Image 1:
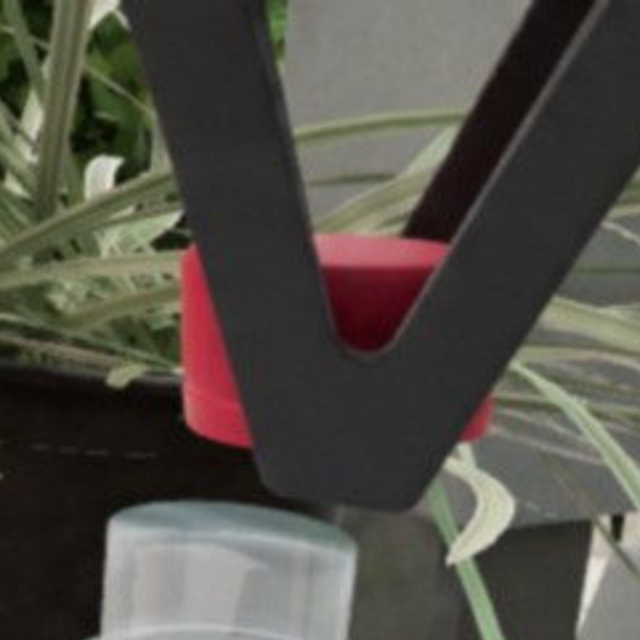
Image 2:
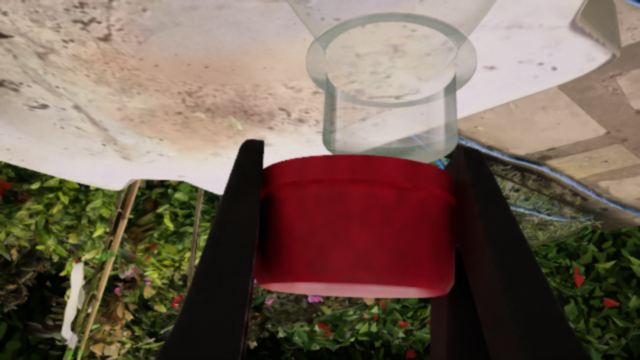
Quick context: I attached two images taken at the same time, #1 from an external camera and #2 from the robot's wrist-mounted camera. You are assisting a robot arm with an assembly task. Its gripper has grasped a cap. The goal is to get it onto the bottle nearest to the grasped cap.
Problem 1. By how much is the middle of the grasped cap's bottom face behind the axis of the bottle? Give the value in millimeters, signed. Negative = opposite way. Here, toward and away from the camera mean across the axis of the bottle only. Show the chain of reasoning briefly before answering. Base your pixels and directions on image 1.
Image 1: leading end at [340, 420], bottle at [235, 534]
Image 2: leading end at [355, 181], bottle at [389, 142]
Let g be the gap along the axis, d the offset away from image 1's camera, and s the offset to the right in image 1
s ≈ 9.5 mm
In image 1 it looks 13.2 mm out along the axis: 0.96 g + 0.27 d - 0.01 s = 13.2
In image 2 it looks -5.4 mm across the axis (right is positive): -0.99 d + 0.16 s = -5.4
Solving: g = 11.9 mm, d = 7.0 mm
=> 7.0
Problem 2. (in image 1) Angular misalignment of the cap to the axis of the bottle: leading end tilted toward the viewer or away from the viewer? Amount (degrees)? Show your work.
Leading end at [340, 420]
10 mm back along its center line: [339, 325]
If it were straight, that would be at [351, 326]
The difference has a component of 0.2 px toward the viewer
At about 1.3 px/mm, that's 0.2 / 1.3 = 0.2 mm
Its tail end leans asin(0.2 / 10) = 1° that way, so its leading end points away from the viewer
=> 1° away
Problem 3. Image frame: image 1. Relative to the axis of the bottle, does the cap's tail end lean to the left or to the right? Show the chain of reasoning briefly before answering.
Leading end at [340, 420]
10 mm back along its center line: [339, 325]
If it were straight, that would be at [351, 326]
The difference has a component of 11.4 px to the left
At about 9.76 px/mm, that's 11.4 / 9.76 = 1.2 mm
Its tail end leans asin(1.2 / 10) = 7° that way, so its leading end points to the right
=> Left
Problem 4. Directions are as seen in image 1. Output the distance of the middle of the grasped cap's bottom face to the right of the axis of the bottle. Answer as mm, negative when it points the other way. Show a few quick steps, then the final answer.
Leading end at [340, 420], bottle at [235, 534]
Gap along the axis ≈ 11.8 mm
Pushed straight on, it lands at [328, 526]
Its miss has a component of 92.0 px to the right
Scale that way ≈ 9.66 px/mm
Offset = 92.0 / 9.66 = 9.5 mm
=> 9.5
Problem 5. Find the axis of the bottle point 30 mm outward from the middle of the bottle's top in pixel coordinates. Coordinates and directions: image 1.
[262, 237]
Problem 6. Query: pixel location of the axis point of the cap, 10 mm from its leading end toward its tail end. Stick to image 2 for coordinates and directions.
[353, 241]
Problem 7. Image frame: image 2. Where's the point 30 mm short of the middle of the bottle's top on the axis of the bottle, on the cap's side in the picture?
[386, 304]
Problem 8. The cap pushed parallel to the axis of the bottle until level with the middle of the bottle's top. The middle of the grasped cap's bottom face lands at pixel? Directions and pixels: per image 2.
[357, 116]
